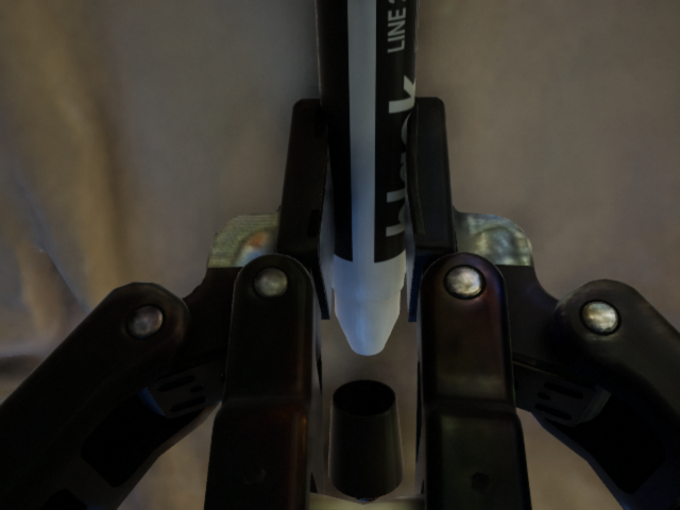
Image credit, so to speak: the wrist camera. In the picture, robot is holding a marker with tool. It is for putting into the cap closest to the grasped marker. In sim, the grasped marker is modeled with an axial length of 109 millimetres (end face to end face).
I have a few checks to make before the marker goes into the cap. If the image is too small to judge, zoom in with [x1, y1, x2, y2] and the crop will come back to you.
[250, 170, 560, 480]
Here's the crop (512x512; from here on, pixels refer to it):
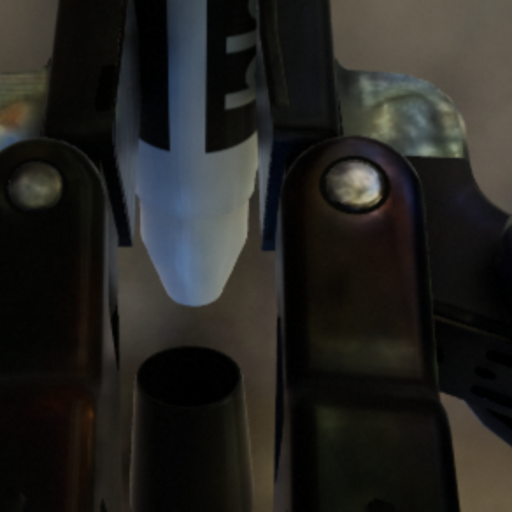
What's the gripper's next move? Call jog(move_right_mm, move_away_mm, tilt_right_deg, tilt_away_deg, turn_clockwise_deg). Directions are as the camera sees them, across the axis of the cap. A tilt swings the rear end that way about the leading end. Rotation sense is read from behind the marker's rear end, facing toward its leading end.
jog(-1.0, 0.7, -1, 10, 0)
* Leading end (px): x=194, y=286
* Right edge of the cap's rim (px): x=239, y=374
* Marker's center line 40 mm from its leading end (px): x=193, y=35
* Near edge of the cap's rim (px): x=189, y=407
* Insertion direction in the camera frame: [0.04, 0.91, 0.40]
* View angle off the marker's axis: 48°
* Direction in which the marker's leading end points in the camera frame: [0.02, 0.83, 0.56]
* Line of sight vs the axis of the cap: 54°
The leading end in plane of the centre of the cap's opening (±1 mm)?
No
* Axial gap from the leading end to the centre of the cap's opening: 15.6 mm
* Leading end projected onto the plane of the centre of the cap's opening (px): x=196, y=378
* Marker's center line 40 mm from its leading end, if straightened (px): x=187, y=13
